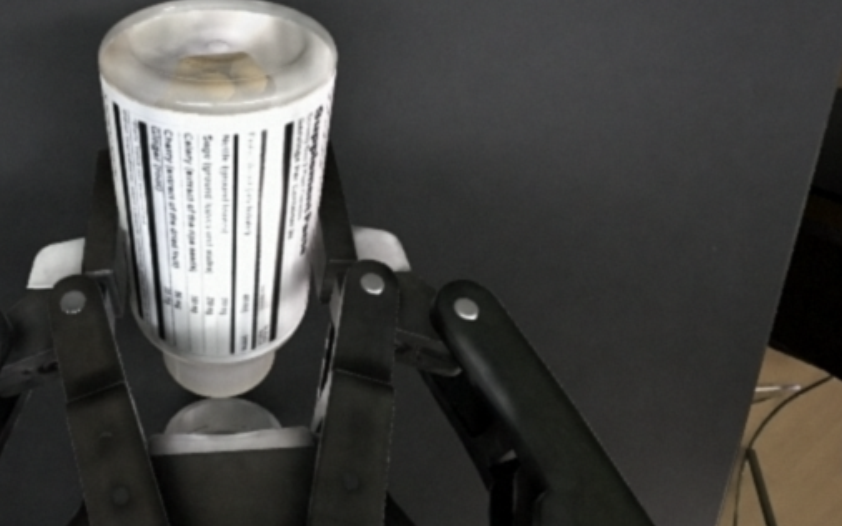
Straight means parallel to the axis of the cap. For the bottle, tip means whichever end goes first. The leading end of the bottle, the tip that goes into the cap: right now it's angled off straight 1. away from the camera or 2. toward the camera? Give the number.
1
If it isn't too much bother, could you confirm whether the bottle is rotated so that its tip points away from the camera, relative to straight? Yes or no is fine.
Yes
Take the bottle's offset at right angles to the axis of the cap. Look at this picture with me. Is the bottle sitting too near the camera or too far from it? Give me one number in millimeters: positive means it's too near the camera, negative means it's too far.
+3.2 mm
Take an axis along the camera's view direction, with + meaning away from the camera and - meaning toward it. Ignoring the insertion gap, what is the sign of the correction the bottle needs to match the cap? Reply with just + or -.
+
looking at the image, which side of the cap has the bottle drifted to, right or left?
left
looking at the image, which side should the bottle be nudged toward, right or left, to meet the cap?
right
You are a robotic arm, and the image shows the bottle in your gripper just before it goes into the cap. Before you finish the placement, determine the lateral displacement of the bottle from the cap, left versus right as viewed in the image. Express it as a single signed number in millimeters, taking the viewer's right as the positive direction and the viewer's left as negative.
-1.6 mm
